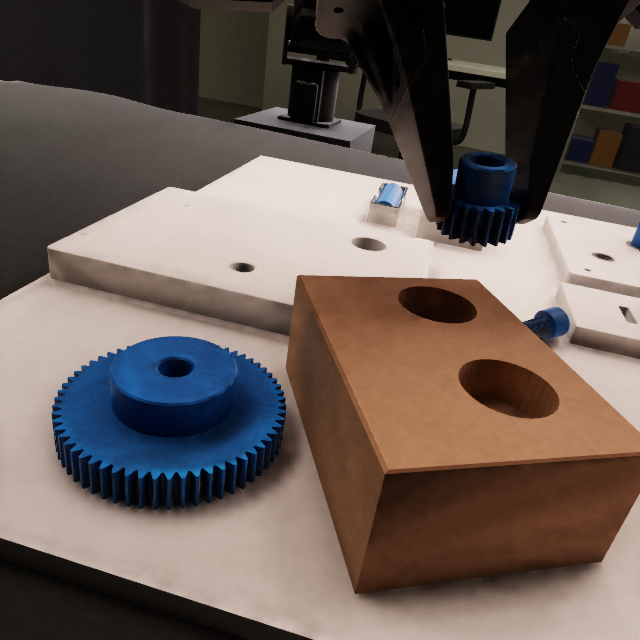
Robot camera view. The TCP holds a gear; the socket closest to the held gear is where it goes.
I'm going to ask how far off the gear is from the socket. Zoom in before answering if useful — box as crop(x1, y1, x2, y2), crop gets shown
crop(300, 110, 550, 360)
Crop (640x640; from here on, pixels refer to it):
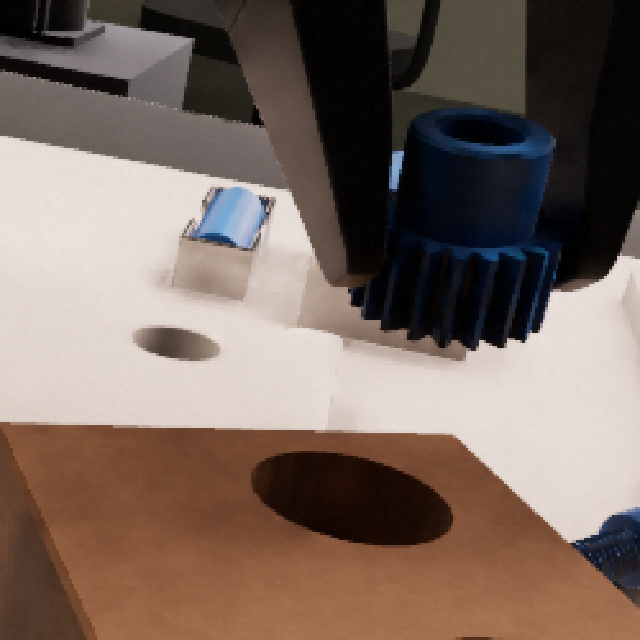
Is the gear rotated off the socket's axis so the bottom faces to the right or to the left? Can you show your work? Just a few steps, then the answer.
Bottom at (444, 305)
20 mm back along its center line: (481, 134)
If it were straight, that would be at (493, 130)
The difference has a component of 10.1 px to the left
At about 9.58 px/mm, that's 10.1 / 9.58 = 1.1 mm
Its back end leans asin(1.1 / 20) = 3° that way, so its bottom points to the right
=> Right
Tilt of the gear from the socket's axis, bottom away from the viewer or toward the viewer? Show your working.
Bottom at (444, 305)
20 mm back along its center line: (481, 134)
If it were straight, that would be at (493, 130)
The difference has a component of 4.5 px toward the viewer
At about 1.72 px/mm, that's 4.5 / 1.72 = 2.6 mm
Its back end leans asin(2.6 / 20) = 7° that way, so its bottom points away from the viewer
=> Away
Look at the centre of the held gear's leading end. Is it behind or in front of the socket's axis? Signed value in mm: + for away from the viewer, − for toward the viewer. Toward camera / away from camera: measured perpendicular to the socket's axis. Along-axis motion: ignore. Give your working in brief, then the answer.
Bottom at (444, 305), socket at (351, 496)
Gap along the axis ≈ 23.9 mm
Pushed straight in, it lands at (393, 490)
Its miss has a component of 15.7 px away from the viewer
Scale that way ≈ 3.38 px/mm
Offset = 15.7 / 3.38 = 4.6 mm
=> 4.6
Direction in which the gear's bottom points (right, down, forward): [-0.04, 0.82, 0.57]
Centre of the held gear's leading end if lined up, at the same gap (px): (400, 308)
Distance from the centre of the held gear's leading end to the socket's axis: 6.6 mm
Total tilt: 8°
